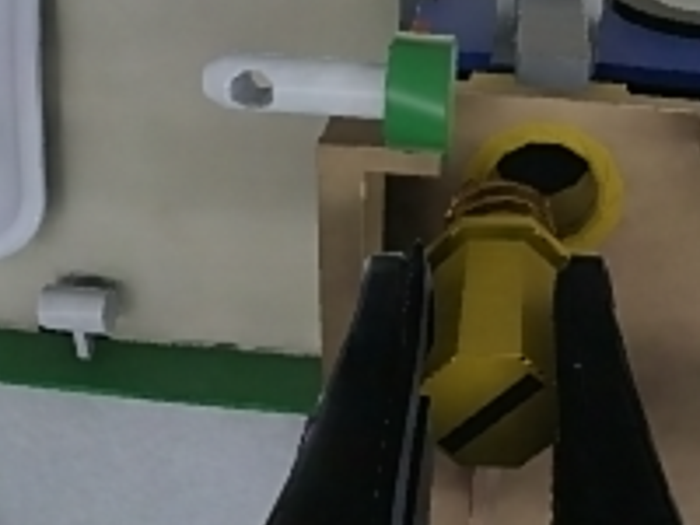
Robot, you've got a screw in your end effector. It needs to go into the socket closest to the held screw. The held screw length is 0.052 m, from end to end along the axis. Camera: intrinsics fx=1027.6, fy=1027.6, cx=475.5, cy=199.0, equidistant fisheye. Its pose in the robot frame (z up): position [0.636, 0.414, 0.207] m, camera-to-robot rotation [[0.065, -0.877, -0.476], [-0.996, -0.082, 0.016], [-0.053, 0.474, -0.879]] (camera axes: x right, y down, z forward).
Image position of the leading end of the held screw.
[500, 216]
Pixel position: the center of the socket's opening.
[542, 197]
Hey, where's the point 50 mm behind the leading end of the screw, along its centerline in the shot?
[490, 404]
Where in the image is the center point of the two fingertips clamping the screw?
[494, 288]
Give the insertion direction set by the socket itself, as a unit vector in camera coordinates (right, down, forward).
[0.05, -0.47, 0.88]
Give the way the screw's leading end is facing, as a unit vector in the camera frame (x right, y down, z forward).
[0.05, -0.47, 0.88]
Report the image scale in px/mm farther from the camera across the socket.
5.2
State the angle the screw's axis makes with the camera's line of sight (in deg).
29 deg
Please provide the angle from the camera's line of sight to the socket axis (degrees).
28 deg
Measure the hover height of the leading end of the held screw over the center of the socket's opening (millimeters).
0.8 mm
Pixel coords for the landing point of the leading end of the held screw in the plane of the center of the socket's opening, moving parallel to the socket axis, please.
[500, 213]
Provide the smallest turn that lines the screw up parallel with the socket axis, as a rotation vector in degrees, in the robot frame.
[0, 0, 0]
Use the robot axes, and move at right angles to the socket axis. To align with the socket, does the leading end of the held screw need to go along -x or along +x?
+x
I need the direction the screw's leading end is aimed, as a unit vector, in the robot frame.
[0.00, 0.01, -1.00]
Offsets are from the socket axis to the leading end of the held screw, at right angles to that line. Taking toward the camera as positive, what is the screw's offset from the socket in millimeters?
-3.5 mm
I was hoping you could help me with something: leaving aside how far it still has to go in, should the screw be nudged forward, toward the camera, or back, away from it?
forward
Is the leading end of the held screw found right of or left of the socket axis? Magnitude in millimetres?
Left, 6.9 mm
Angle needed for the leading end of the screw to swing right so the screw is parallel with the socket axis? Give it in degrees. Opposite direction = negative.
0
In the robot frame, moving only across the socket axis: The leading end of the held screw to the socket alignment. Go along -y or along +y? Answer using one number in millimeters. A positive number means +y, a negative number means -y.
-6.7
